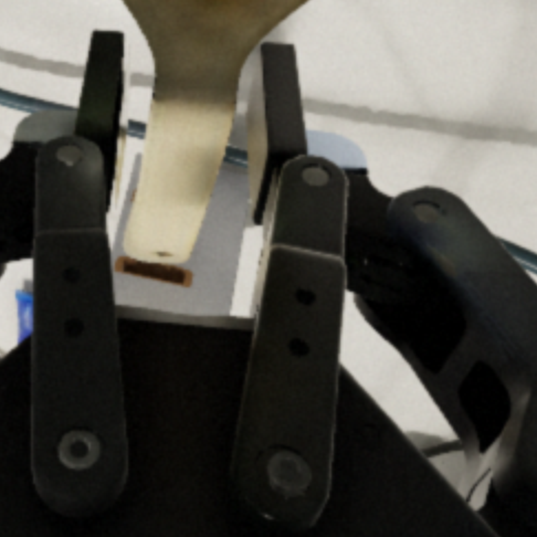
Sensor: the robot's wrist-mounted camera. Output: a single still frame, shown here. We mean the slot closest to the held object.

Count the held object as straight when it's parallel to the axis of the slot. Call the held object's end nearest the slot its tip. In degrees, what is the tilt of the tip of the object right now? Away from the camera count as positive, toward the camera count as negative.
+11°

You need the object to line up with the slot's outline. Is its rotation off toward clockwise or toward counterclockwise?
It's off toward counterclockwise.

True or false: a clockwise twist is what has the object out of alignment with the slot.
False
